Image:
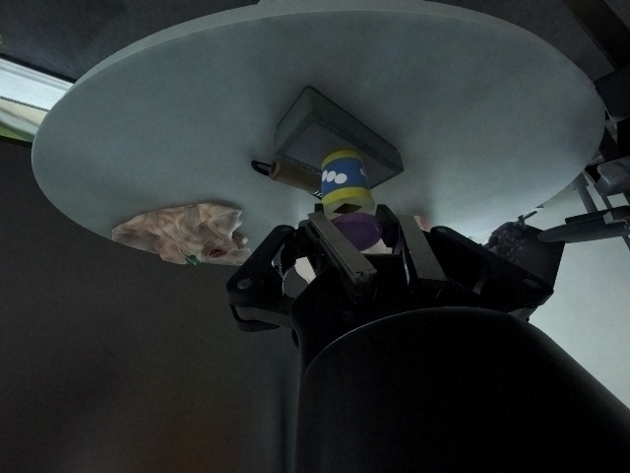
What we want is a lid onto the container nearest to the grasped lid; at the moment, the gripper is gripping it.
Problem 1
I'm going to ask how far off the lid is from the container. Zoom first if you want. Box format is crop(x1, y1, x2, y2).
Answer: crop(300, 160, 400, 260)
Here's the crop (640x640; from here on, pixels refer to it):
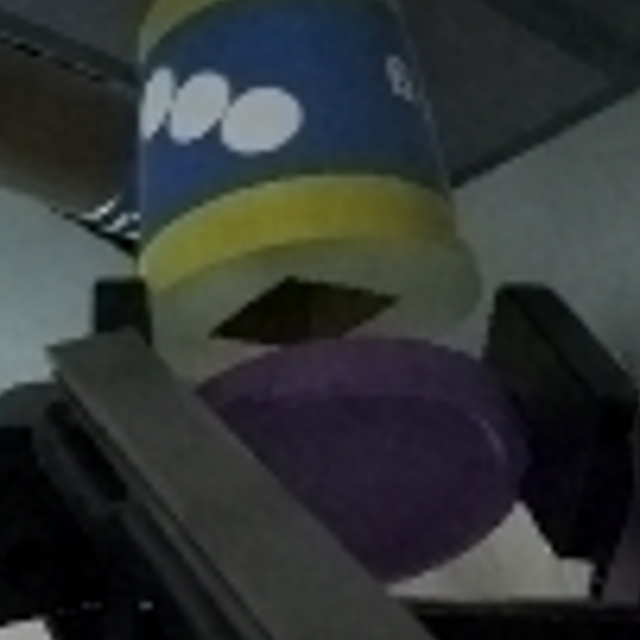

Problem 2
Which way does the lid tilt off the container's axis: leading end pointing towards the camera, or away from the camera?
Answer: Away

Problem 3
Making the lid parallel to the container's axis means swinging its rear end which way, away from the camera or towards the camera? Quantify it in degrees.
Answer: Away, 18.9°

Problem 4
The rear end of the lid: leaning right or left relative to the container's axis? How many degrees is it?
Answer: Right, 3.3°

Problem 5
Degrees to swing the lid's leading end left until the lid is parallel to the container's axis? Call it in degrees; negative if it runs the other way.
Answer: -3.3
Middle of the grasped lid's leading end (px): (323, 466)
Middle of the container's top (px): (303, 319)
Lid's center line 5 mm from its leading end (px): (329, 497)
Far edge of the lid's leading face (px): (339, 565)
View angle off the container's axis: 66.5°
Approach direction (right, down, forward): [-0.06, -0.96, 0.29]
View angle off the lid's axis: 54.5°
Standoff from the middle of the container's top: 22.0 mm
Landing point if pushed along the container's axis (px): (305, 315)
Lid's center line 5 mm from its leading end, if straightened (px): (328, 502)
